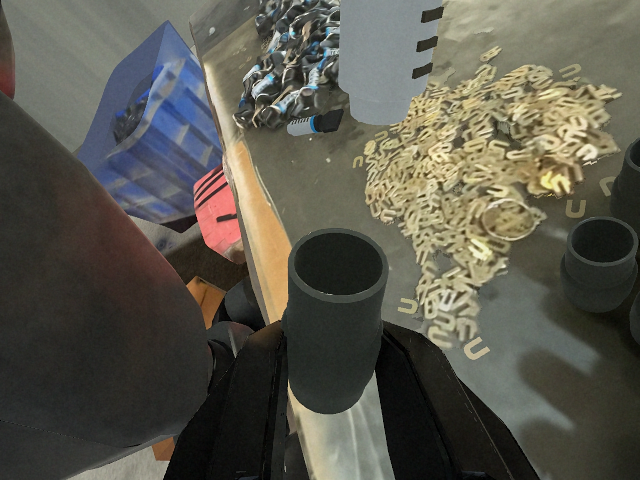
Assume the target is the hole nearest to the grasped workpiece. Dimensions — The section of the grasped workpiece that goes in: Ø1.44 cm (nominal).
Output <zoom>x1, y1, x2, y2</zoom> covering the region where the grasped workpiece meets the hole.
<zoom>90, 0, 480, 390</zoom>
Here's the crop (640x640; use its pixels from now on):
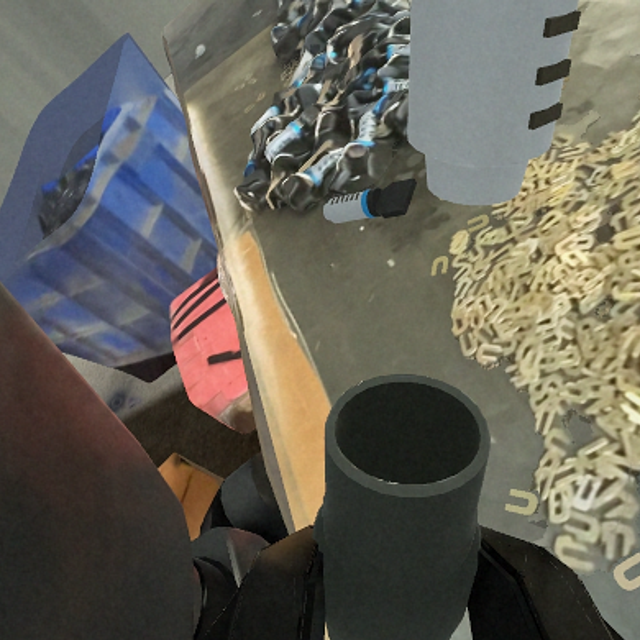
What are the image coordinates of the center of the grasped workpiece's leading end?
(473,185)
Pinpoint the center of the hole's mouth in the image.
(408,426)
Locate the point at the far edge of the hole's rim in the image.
(414,379)
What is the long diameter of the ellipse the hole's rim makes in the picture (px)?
147 px
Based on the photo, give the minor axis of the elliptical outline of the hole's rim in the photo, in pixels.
104 px
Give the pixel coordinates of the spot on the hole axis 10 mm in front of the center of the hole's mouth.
(413,363)
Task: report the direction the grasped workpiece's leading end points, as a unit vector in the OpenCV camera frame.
[0.01, 0.73, 0.68]
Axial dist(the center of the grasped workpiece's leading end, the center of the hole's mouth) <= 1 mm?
No
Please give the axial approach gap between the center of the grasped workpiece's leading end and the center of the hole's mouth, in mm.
26.8 mm
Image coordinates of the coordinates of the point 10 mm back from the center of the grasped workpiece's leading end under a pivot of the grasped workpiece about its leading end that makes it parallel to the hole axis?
(487,83)
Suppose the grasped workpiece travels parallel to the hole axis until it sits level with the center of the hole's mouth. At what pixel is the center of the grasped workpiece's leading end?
(447,376)
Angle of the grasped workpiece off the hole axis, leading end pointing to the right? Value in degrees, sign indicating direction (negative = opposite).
2
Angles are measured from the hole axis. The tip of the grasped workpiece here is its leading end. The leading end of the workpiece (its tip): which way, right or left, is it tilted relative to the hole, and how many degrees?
Right, 2°
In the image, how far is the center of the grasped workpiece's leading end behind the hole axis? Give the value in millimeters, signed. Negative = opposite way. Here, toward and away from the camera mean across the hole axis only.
10.6
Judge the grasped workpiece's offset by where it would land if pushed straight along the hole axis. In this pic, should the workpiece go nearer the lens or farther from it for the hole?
Nearer
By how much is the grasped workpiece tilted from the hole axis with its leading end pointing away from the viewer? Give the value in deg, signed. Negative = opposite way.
1
